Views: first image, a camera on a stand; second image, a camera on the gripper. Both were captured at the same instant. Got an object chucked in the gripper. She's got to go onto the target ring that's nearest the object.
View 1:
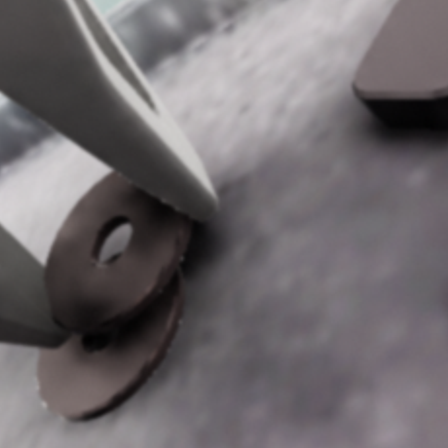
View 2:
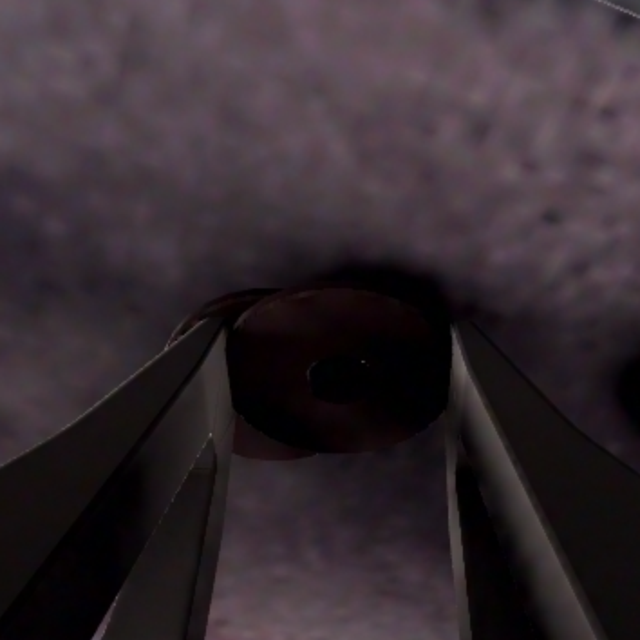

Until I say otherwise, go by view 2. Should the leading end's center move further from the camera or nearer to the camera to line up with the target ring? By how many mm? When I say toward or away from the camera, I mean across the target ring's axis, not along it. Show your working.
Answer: View 2: leading end at (341, 367), target ring at (273, 385)
View 1: leading end at (120, 247), target ring at (102, 327)
Let g be the gap along the axis, d the offset away from view 2's camera, and s the offset to the right in view 2
s ≈ 8.5 mm
In view 2 it looks -3.1 mm out along the axis: 0.68 g + 0.74 d - 0.04 s = -3.1
In view 1 it looks 4.8 mm out along the axis: 0.85 g - 0.45 d - 0.28 s = 4.8
Solving: g = 4.4 mm, d = -7.7 mm
Final answer: 7.7 mm further

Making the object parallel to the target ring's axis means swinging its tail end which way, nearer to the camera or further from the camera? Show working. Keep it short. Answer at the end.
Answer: If it were straight, the object would be seen about 41° from end-on
It's seen about 47° from end-on
Its tail end leans 47 - 41 = 6° further from the camera, so its leading end points nearer to the camera
Final answer: nearer

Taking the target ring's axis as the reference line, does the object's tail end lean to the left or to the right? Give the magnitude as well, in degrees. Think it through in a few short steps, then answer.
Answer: Leading end at (341, 367)
10 mm back along its center line: (338, 430)
If it were straight, that would be at (339, 425)
The difference has a component of 0.3 px to the left
At about 8.69 px/mm, that's 0.3 / 8.69 = 0.0 mm
Its tail end leans asin(0.0 / 10) = 0° that way
Final answer: 0°

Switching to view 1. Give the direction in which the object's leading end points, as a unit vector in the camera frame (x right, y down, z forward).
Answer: [0.64, 0.47, 0.60]

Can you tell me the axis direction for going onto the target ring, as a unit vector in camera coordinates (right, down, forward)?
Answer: [0.66, 0.53, 0.54]

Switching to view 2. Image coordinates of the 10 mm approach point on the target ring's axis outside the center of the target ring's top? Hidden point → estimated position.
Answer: (265, 441)

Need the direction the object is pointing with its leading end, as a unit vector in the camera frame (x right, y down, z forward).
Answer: [-0.04, -0.63, 0.78]

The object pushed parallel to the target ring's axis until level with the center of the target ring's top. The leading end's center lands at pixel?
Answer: (341, 345)

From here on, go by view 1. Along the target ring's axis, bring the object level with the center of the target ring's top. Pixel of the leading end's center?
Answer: (139, 262)

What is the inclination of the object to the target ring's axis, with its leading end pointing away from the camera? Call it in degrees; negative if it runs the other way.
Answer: 5

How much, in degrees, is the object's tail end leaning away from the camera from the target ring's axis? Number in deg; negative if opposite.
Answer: -5
